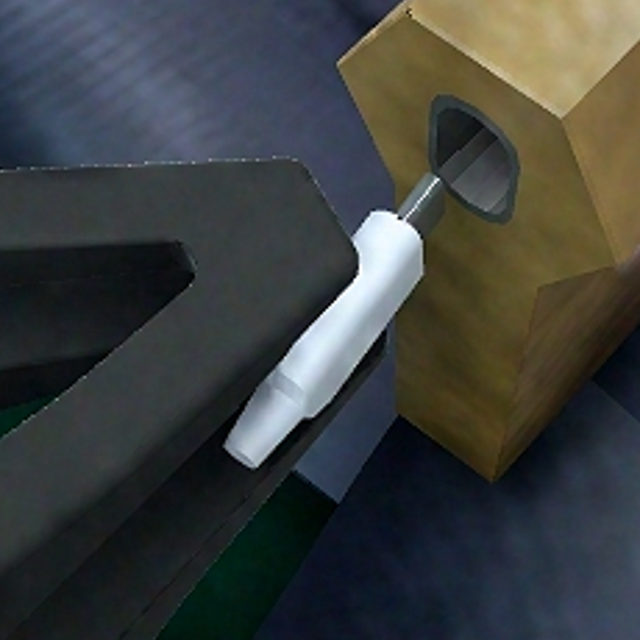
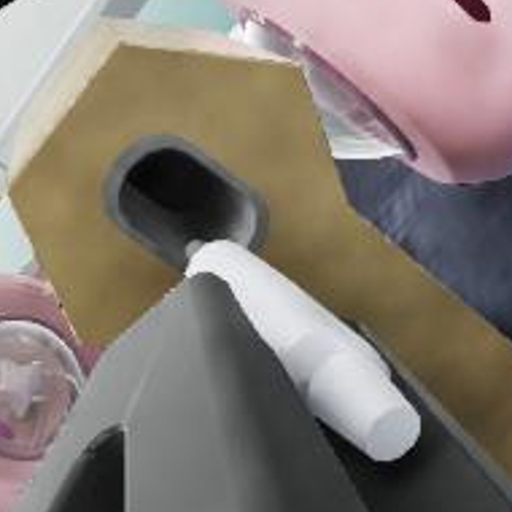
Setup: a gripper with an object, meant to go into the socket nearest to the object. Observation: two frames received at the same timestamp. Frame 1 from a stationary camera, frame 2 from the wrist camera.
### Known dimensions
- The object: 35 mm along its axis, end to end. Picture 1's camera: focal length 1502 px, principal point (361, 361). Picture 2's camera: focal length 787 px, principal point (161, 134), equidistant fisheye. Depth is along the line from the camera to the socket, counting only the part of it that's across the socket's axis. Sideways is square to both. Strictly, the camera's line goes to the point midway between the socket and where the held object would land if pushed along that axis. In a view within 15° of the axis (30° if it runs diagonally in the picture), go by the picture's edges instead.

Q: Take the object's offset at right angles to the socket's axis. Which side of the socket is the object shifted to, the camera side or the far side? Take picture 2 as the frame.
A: The far side, 5.7 mm.
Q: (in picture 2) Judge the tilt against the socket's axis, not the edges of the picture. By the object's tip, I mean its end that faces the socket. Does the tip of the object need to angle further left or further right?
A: Further right
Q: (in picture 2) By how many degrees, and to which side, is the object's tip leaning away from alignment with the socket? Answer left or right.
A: 8 degrees, left
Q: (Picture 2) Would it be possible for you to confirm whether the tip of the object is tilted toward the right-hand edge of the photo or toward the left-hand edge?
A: It is tilted toward the left-hand edge.
